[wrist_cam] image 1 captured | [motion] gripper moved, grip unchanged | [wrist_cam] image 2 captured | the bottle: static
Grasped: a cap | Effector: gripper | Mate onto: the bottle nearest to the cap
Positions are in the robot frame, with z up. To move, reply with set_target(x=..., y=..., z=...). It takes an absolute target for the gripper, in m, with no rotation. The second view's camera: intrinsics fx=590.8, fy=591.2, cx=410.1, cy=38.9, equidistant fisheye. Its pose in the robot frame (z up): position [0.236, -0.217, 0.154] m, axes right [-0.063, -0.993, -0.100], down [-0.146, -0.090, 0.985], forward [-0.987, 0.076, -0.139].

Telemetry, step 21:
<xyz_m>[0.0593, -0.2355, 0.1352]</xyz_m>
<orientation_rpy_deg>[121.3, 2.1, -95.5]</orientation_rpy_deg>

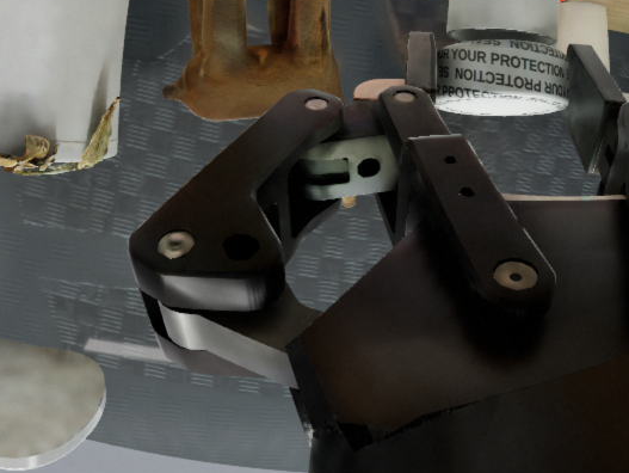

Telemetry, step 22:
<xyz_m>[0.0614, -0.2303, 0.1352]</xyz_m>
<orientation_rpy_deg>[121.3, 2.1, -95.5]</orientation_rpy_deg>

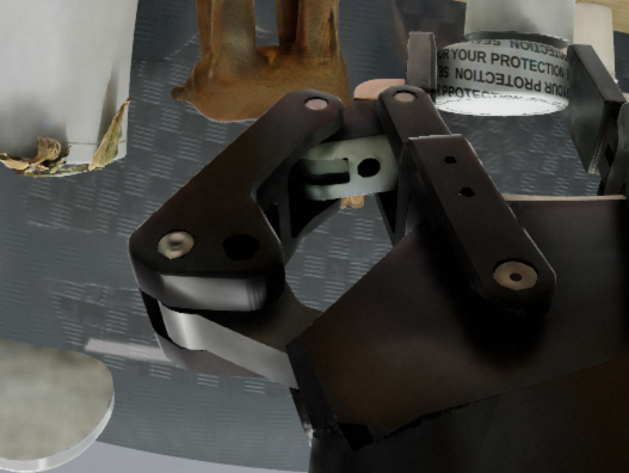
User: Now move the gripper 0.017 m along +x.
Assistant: set_target(x=0.0784, y=-0.2303, z=0.1352)
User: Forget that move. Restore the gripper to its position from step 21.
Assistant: set_target(x=0.0593, y=-0.2355, z=0.1352)
